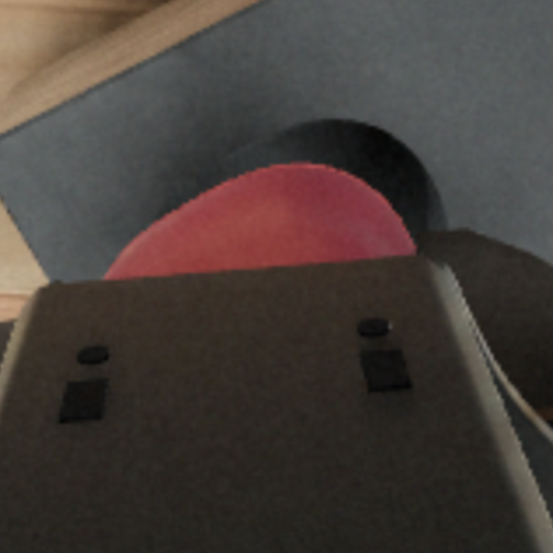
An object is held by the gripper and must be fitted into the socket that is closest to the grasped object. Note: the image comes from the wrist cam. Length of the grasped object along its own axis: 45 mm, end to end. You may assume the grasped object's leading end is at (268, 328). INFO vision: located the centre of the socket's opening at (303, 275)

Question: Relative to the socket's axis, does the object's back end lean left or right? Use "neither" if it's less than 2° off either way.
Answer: neither

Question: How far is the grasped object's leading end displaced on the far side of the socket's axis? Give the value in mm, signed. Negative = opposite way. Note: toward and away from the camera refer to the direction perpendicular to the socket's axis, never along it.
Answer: 0.1

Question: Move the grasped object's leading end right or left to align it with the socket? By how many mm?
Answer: 5.0 mm right

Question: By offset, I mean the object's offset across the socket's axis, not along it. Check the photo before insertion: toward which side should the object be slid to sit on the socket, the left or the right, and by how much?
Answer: The right, 5.0 mm

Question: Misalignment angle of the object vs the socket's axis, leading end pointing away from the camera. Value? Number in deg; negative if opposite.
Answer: 0
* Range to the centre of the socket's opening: 19.1 cm
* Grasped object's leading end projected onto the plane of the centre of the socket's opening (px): (266, 279)
